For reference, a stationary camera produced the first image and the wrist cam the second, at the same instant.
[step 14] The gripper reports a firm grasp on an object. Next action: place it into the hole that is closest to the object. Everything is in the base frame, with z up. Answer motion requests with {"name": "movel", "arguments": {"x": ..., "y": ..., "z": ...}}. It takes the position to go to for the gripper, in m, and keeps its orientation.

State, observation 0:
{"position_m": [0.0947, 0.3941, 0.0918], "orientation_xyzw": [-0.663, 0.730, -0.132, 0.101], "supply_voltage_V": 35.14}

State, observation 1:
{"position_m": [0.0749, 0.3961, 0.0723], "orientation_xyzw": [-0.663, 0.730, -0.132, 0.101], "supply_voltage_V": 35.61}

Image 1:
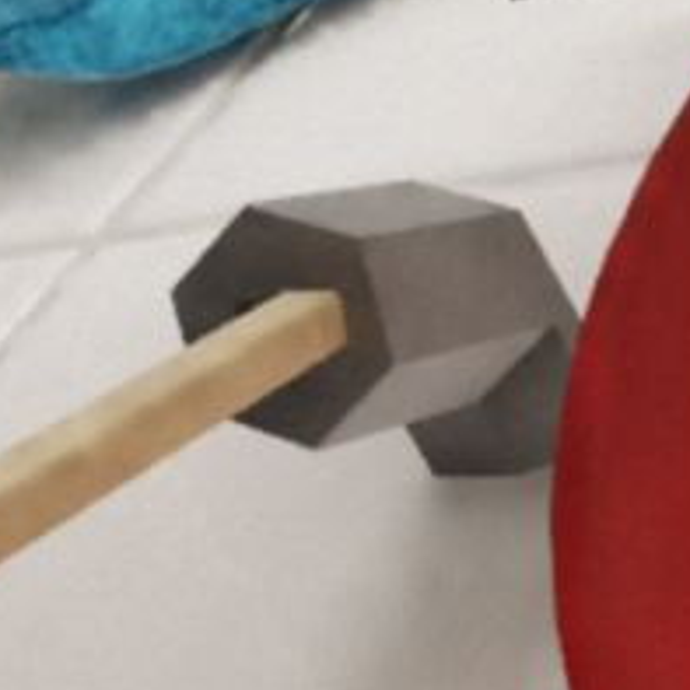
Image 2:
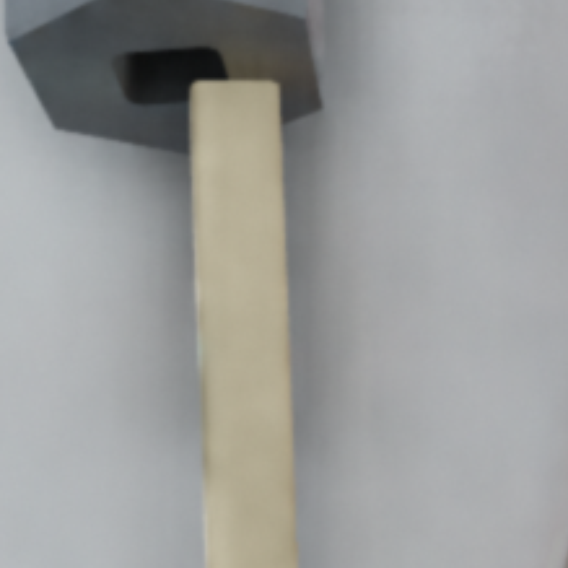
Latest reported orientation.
[-0.663, 0.730, -0.132, 0.101]
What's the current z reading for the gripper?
0.0723
